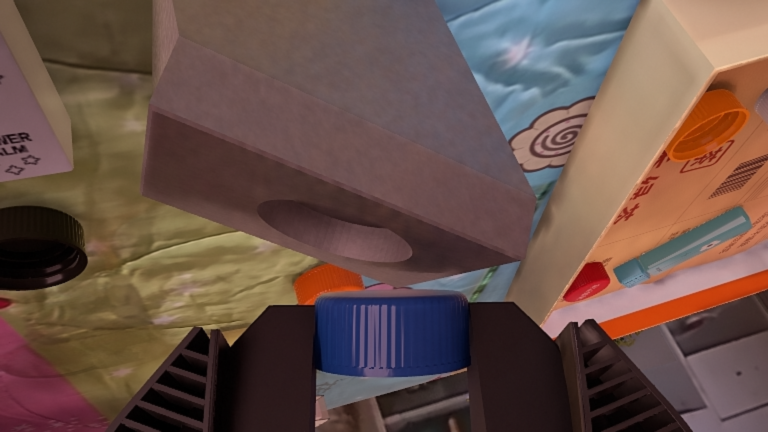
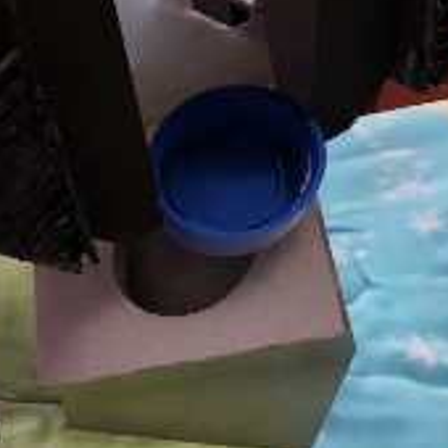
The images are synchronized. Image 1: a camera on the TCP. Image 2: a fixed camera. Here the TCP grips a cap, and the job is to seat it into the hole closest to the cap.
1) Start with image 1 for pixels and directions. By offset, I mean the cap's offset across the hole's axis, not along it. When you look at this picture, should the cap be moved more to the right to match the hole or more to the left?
left
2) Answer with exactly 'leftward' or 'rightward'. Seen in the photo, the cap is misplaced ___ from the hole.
rightward
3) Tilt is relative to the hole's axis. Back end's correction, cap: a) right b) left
b
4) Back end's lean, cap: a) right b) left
a
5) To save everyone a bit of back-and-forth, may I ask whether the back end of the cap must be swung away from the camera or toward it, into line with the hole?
Toward
